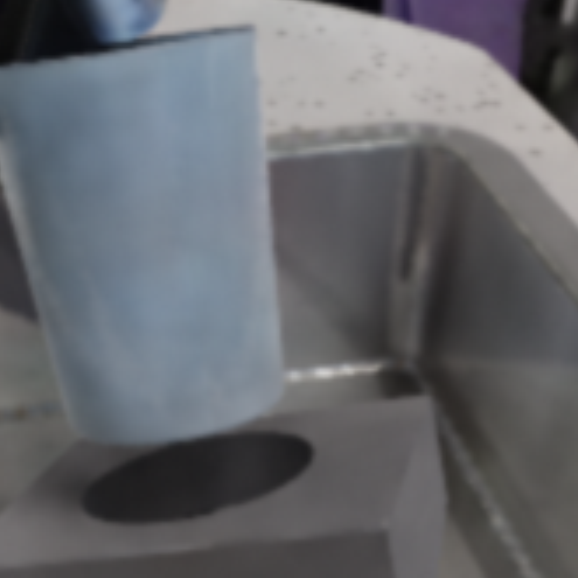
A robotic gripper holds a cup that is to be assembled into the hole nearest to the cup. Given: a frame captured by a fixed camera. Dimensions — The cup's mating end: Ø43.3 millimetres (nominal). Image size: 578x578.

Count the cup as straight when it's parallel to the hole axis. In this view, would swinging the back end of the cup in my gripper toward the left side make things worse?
No

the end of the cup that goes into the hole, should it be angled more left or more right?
right

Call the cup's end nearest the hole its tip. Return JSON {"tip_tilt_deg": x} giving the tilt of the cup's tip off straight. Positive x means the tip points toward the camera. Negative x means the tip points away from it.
{"tip_tilt_deg": -3}
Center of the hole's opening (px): (197, 474)
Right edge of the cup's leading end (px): (284, 389)
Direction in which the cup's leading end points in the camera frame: [0.13, 0.90, 0.41]
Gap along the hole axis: 13.9 mm
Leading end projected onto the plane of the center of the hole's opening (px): (193, 474)
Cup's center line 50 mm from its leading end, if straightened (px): (112, 140)
